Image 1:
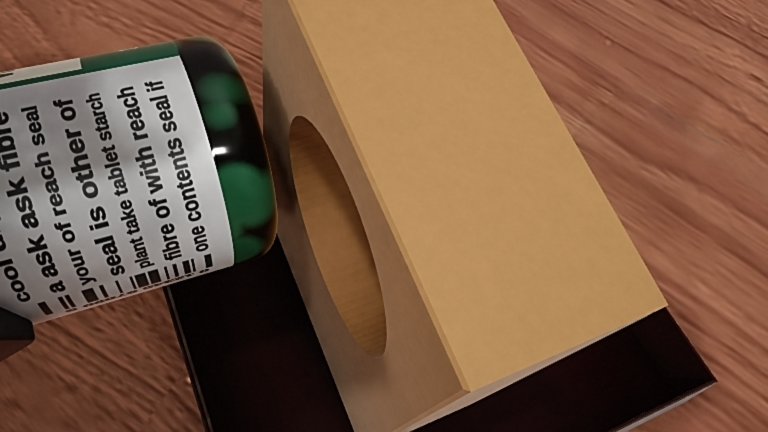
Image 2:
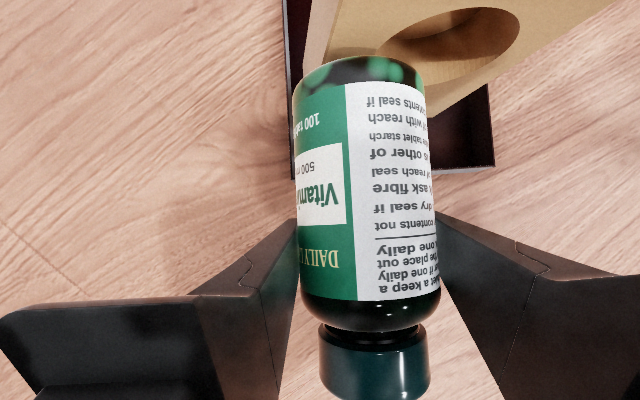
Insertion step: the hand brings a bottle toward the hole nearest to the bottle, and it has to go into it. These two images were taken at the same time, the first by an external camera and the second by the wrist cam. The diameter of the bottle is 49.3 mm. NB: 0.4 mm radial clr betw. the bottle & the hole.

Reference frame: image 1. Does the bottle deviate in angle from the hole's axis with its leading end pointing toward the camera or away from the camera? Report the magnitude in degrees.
away, 1.3°
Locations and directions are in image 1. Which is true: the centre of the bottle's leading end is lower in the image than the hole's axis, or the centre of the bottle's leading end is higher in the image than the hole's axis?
higher
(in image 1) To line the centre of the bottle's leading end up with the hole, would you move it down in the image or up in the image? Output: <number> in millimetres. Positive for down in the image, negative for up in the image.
+23.9
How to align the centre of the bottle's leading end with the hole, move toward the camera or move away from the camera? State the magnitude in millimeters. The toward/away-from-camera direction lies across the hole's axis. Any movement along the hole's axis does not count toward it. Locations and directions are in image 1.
toward, 20.0 mm
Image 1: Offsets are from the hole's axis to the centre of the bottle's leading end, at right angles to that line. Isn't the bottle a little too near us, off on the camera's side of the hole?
No
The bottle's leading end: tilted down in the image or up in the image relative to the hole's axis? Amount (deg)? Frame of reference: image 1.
down, 2.1°
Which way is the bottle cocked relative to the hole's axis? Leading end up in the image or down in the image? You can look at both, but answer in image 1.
down
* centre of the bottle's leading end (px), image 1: (249, 145)
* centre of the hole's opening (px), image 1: (333, 238)
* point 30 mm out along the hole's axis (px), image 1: (183, 289)
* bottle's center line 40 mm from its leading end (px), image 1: (56, 191)
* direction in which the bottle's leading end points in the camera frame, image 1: [0.91, -0.27, 0.32]
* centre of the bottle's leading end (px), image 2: (355, 87)
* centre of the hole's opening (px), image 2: (437, 56)
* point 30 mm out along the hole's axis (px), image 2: (444, 136)
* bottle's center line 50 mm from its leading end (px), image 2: (363, 215)
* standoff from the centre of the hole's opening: 7.4 mm
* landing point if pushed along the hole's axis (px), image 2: (353, 68)
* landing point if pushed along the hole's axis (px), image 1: (280, 136)
